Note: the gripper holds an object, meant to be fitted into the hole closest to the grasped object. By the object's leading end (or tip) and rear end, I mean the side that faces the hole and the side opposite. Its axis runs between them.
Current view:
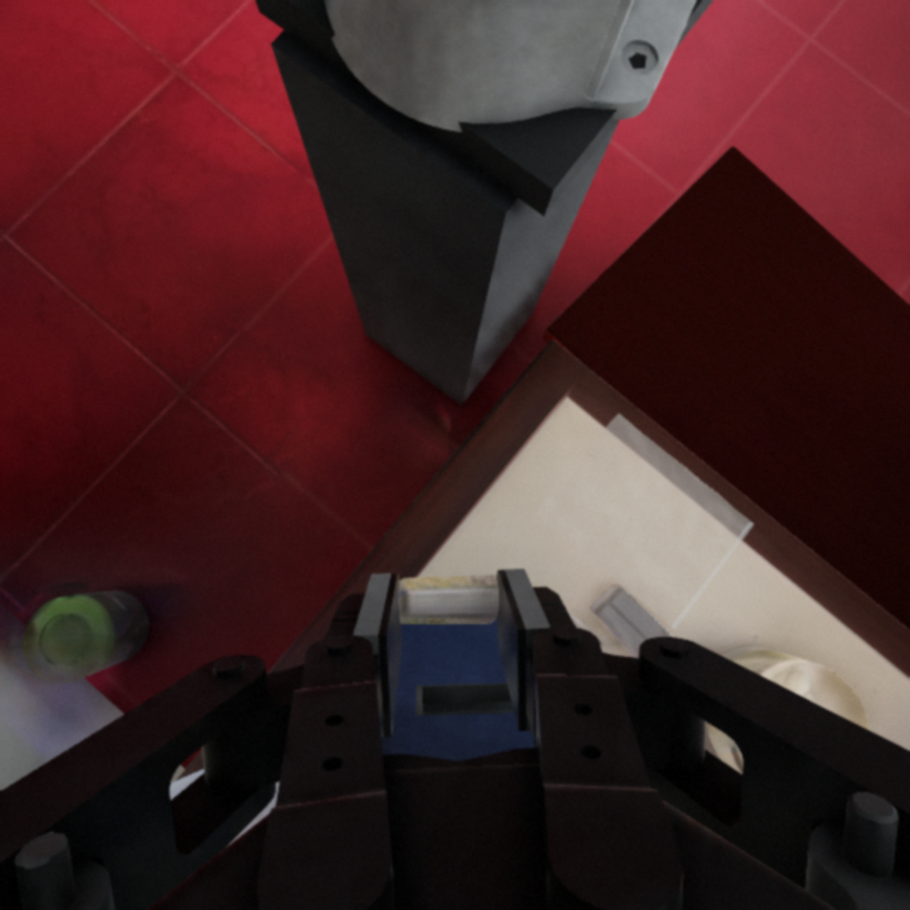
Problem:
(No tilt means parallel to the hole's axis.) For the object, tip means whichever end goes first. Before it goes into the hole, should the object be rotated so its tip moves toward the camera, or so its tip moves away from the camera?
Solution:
It should be rotated so its tip moves toward the camera.
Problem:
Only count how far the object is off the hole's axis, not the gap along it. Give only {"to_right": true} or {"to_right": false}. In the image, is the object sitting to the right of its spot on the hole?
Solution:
{"to_right": false}
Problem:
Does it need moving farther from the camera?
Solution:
Yes.
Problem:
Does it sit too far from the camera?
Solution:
No.
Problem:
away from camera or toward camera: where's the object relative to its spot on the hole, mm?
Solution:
toward camera, 8.5 mm
